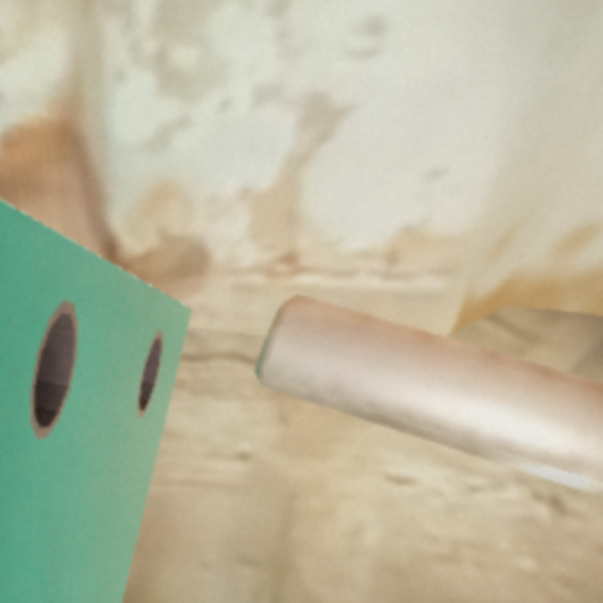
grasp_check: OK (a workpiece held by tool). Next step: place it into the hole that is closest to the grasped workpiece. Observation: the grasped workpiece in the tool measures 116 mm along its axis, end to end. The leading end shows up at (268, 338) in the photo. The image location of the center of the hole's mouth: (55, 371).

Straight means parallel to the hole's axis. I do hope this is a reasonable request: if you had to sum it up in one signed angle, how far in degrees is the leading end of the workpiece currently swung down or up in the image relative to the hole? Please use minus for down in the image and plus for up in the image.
+7°
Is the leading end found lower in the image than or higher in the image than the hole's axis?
higher
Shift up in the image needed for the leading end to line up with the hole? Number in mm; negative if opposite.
-8.0
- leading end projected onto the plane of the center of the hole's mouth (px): (69, 301)
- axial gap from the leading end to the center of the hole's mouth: 22.8 mm
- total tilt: 7°
